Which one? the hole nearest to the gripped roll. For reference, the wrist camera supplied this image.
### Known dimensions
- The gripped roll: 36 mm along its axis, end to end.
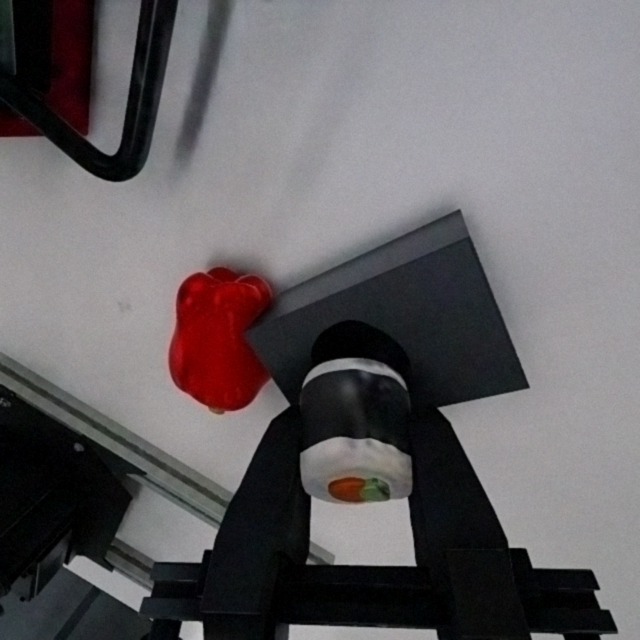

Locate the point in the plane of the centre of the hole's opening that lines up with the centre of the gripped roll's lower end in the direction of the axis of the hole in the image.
(360, 364)
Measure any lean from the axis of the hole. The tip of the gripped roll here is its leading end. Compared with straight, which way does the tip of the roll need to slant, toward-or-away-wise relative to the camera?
Away from the camera
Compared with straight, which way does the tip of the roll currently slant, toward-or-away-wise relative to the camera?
Toward the camera
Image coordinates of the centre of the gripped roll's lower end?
(353, 384)
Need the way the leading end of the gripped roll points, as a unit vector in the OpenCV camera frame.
[0.03, -0.72, 0.70]
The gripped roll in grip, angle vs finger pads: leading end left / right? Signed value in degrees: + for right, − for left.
0
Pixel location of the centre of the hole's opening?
(360, 365)
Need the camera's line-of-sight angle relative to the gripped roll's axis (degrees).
57 deg
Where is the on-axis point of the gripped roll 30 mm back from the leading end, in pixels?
(358, 475)
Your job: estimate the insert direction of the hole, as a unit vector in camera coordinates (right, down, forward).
[0.28, -0.46, 0.84]
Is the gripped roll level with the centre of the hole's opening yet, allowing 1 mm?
no
